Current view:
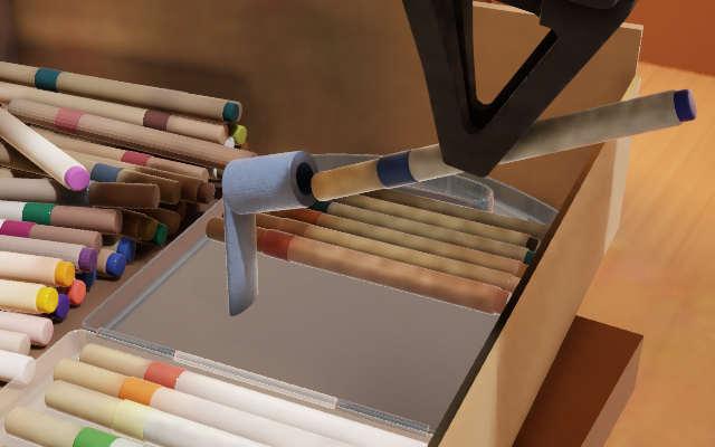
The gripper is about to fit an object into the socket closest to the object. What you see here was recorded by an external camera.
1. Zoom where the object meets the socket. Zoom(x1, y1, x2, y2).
zoom(260, 110, 410, 260)
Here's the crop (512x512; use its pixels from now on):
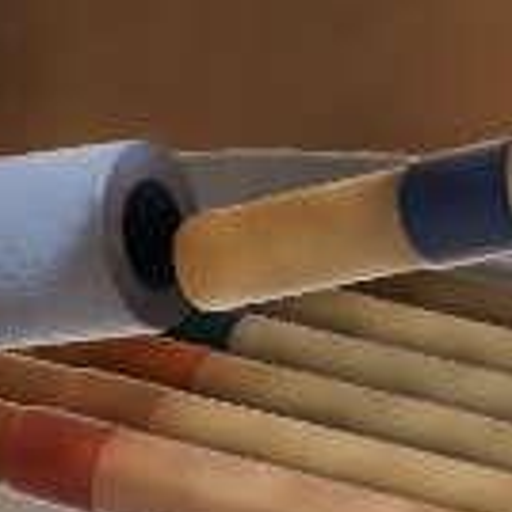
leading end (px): [197, 264]
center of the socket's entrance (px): [154, 235]
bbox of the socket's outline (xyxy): [122, 178, 184, 291]
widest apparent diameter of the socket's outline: 114 px
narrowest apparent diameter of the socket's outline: 61 px
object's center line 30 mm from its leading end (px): [459, 206]
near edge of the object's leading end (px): [171, 268]
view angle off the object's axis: 58.3 degrees
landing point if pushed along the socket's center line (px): [159, 269]
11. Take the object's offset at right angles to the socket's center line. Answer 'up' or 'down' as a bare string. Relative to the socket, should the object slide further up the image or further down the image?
up
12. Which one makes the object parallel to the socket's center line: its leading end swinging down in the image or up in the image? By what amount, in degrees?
up, 4.9 degrees
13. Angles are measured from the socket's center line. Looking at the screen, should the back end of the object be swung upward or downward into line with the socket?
downward
